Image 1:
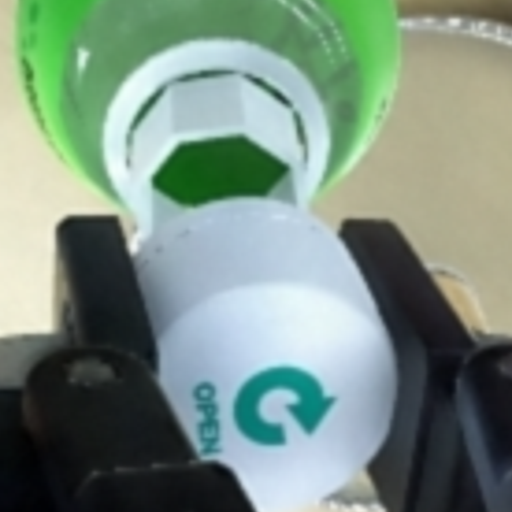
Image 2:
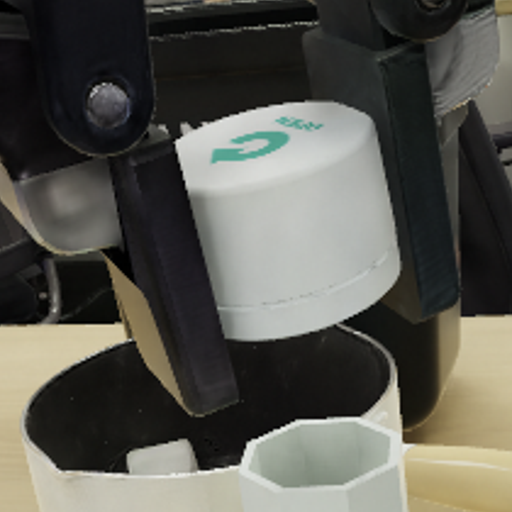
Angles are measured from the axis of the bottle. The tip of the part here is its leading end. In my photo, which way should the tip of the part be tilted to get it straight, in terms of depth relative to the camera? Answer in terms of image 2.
Toward the camera

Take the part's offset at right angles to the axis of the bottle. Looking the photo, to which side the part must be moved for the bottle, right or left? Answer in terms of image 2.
Right

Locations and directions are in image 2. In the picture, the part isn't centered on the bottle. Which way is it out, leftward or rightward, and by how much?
Leftward, 1 mm

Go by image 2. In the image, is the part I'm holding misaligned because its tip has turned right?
Yes

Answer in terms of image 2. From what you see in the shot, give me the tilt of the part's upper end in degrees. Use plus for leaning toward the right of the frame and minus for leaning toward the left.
-5°

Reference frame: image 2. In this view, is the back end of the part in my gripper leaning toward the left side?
Yes
